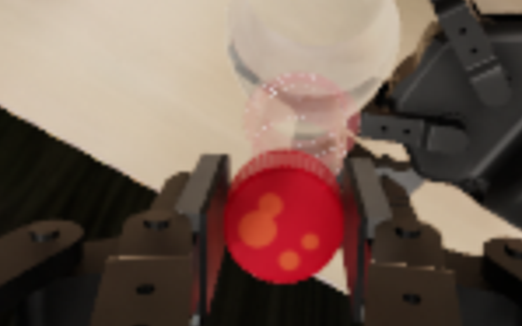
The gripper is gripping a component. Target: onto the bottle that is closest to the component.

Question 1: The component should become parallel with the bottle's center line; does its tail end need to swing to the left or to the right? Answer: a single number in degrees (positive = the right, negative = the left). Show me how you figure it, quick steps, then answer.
Leading end at (284, 203)
10 mm back along its center line: (284, 218)
If it were straight, that would be at (281, 231)
The difference has a component of 1.4 px to the right
At about 4.13 px/mm, that's 1.4 / 4.13 = 0.3 mm
Its tail end leans asin(0.3 / 10) = 2° that way, so its leading end points to the left
Final answer: -2
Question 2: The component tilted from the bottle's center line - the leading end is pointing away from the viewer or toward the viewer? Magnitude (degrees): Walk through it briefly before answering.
If it were straight, the component would be seen about 42° from end-on
It's seen about 20° from end-on
Its tail end leans 42 - 20 = 22° toward the viewer, so its leading end points away from the viewer
Final answer: away, 22°
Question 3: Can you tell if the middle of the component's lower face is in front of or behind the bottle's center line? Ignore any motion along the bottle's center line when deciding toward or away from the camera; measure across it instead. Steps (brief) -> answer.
Leading end at (284, 203), bottle at (297, 155)
Gap along the axis ≈ 8.8 mm
Pushed straight on, it lands at (286, 181)
Its miss has a component of 27.0 px away from the viewer
Scale that way ≈ 2.98 px/mm
Offset = 27.0 / 2.98 = 9.1 mm
Final answer: behind
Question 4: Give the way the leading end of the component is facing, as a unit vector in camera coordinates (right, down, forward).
[-0.01, -0.14, 0.99]
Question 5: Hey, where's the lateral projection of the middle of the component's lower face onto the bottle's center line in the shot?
(296, 177)
